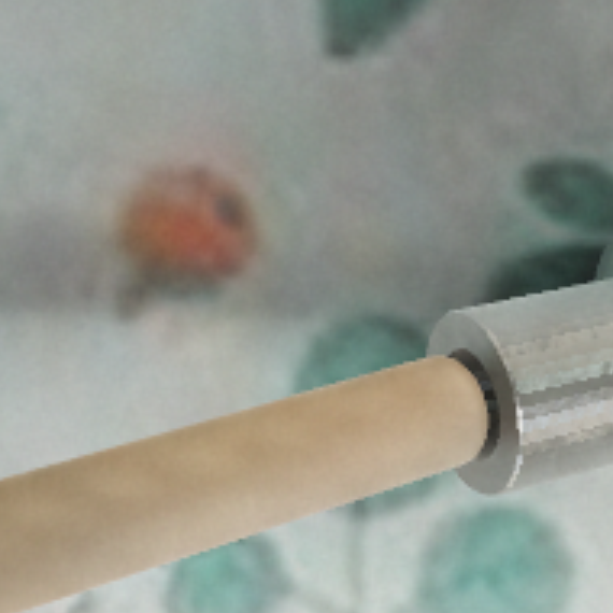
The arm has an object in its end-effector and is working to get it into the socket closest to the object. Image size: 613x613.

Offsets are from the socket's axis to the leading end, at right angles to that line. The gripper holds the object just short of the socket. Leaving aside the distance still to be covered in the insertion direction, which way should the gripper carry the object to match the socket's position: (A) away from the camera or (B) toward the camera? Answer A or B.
A
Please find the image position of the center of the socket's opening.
[470, 404]
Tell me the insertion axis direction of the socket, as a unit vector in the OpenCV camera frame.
[0.85, -0.21, 0.48]
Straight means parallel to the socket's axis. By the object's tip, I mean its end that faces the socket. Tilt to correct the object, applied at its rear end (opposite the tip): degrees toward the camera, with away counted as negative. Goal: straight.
-6.3°
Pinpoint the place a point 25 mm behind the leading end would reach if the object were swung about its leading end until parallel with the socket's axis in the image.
[312, 440]
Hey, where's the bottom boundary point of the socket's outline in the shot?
[483, 460]
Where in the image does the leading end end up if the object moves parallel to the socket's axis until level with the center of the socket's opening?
[481, 400]
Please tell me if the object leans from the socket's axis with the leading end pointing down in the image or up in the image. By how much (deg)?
3.3° up
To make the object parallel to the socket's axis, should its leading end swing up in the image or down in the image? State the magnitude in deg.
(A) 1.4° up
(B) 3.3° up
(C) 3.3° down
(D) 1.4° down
C
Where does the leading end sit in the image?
[469, 403]
